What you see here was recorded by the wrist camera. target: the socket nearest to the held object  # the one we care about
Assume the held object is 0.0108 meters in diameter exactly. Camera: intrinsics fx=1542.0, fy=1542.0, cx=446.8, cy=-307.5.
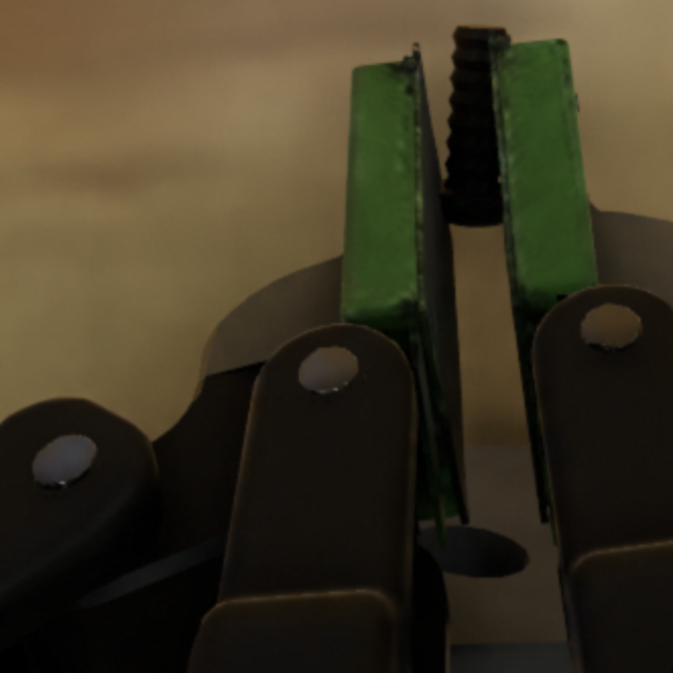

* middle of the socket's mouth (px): (468, 550)
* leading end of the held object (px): (470, 223)
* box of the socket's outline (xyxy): [407, 525, 528, 577]
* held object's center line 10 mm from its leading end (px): (476, 121)
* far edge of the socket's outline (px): (470, 526)
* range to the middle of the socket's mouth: 18.1 cm
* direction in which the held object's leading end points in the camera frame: [-0.06, 0.99, -0.14]
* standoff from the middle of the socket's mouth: 33.6 mm
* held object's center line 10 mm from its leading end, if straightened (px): (481, 121)
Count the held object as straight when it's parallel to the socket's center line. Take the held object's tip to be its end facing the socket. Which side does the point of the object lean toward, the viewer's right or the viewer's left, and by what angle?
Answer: The viewer's right, 3°
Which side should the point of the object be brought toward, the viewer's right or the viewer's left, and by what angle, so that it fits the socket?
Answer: The viewer's left, 3°
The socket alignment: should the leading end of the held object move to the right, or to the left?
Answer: right
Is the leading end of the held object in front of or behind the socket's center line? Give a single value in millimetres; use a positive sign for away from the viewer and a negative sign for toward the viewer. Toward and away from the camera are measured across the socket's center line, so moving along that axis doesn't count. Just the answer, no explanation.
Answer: -7.9
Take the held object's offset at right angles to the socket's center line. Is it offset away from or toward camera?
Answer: Toward
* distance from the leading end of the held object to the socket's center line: 8.5 mm
